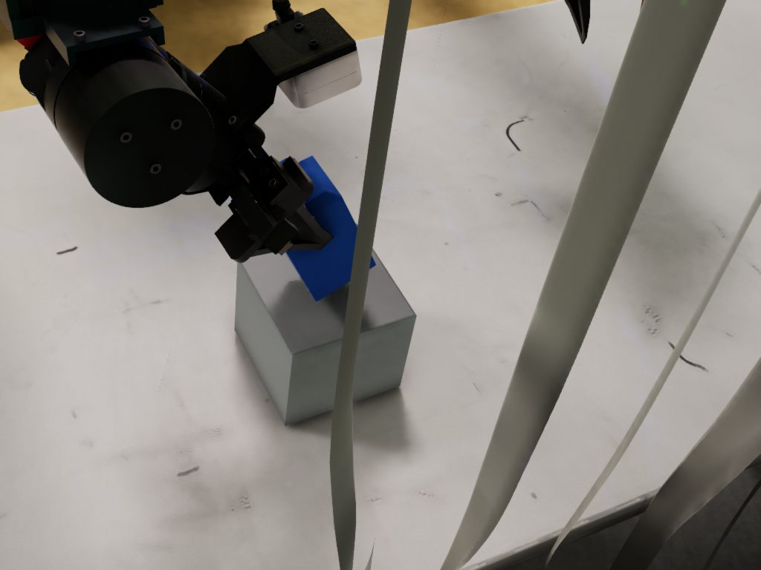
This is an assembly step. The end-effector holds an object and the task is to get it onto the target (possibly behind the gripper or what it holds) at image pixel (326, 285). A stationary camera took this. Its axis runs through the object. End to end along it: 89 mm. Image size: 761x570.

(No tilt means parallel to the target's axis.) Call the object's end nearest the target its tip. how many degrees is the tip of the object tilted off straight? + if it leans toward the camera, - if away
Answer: -6°
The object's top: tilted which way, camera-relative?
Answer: Toward the camera.
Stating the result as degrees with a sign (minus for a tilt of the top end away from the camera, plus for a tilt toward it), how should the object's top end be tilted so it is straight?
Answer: -6°
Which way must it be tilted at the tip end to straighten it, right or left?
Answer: left
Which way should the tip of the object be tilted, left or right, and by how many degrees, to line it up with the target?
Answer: Left, 24 degrees
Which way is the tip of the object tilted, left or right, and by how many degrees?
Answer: Right, 24 degrees
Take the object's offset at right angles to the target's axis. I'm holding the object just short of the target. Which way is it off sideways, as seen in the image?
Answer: Right.
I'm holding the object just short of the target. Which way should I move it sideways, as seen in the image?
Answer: Left.
